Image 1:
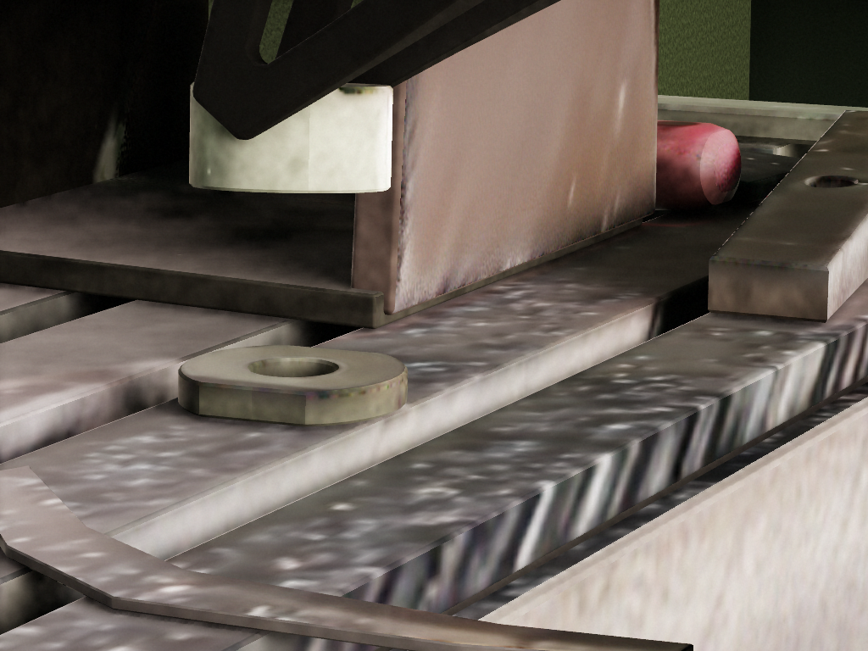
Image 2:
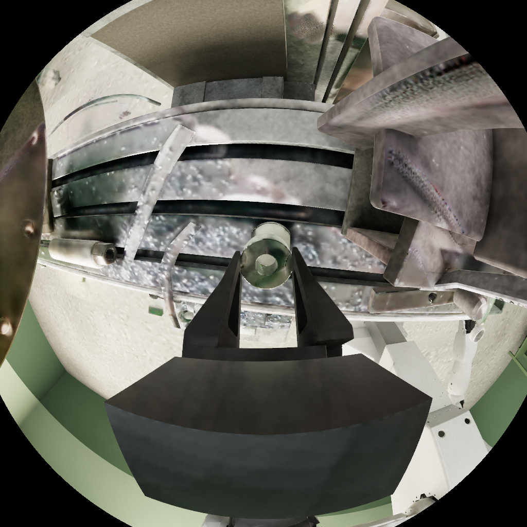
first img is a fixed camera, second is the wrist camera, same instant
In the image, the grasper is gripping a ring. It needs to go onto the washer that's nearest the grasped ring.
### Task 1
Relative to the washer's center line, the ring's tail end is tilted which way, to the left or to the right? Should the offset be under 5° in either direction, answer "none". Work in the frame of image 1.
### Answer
none
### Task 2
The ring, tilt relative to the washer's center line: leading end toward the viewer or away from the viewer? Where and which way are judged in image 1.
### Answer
Toward
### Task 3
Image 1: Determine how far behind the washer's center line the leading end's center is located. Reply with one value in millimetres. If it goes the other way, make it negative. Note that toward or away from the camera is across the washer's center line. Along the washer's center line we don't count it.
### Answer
0
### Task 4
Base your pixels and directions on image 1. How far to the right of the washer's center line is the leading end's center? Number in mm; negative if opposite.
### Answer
0
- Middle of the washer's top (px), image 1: (293, 367)
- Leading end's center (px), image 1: (290, 187)
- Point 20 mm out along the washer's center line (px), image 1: (292, 269)
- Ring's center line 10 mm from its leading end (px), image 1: (290, 137)
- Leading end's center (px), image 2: (266, 256)
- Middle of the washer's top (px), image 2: (270, 245)
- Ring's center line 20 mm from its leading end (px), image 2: (266, 264)
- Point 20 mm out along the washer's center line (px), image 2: (268, 251)
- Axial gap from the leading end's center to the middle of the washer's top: 37 mm
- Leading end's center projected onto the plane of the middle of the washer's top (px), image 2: (270, 245)
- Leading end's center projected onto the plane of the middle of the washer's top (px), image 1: (290, 367)
